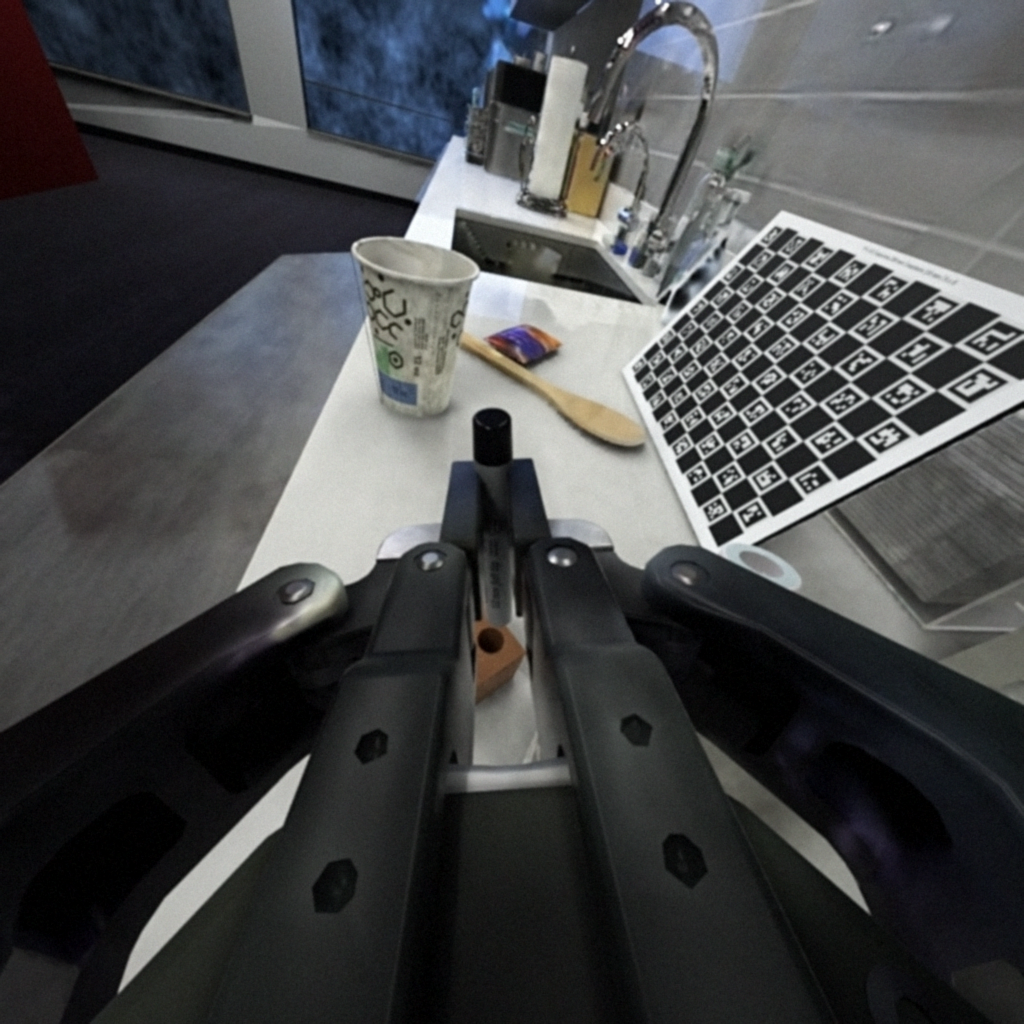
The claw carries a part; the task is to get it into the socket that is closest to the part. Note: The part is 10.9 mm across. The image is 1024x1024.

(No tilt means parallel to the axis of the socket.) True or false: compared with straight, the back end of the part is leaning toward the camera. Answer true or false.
true

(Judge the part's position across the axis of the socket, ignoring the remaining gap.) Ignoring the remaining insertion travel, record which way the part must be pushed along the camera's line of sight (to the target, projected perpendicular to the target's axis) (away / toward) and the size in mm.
Away, 4.3 mm

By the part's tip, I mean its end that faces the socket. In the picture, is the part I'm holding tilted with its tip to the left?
No

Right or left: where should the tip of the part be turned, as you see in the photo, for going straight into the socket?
left

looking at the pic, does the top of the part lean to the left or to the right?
left
